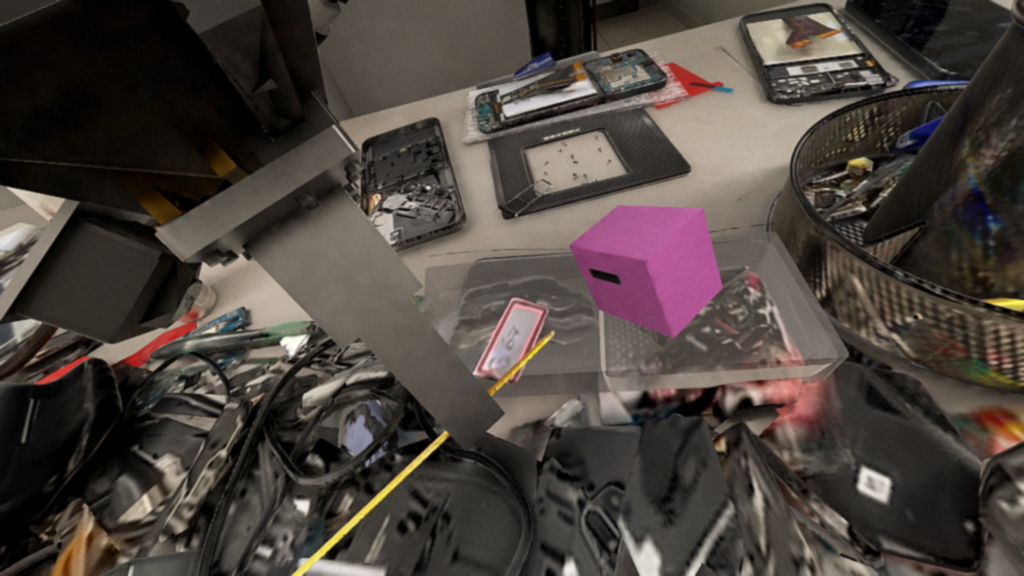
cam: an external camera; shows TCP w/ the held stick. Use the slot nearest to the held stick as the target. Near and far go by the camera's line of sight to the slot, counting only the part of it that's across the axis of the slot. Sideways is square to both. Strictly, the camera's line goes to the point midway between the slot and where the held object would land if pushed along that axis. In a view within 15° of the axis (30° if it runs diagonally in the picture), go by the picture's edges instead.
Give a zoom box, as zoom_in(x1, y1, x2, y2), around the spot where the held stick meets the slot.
zoom_in(470, 230, 670, 430)
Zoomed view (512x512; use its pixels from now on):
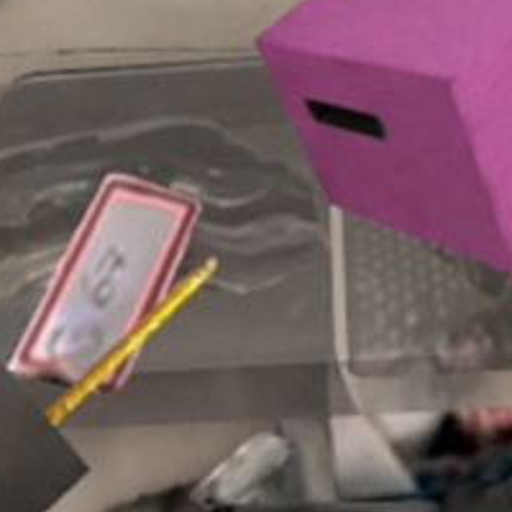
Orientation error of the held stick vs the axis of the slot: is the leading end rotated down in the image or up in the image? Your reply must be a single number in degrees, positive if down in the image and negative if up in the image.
-1
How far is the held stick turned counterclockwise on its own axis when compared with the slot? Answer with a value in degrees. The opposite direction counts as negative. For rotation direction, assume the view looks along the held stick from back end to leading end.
34
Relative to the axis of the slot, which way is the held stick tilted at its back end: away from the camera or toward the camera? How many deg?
1 deg away
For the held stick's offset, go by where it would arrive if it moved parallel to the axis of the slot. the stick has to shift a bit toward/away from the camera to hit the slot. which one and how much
toward, 3 mm
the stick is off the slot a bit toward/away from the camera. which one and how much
away, 3 mm
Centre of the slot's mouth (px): [343, 118]
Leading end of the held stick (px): [213, 260]
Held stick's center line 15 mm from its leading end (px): [136, 332]
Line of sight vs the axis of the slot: 62 deg
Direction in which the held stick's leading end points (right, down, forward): [0.73, -0.63, 0.26]
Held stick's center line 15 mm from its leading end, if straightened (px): [135, 330]
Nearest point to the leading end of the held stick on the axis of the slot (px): [205, 241]
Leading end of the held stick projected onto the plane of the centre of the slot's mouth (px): [349, 138]
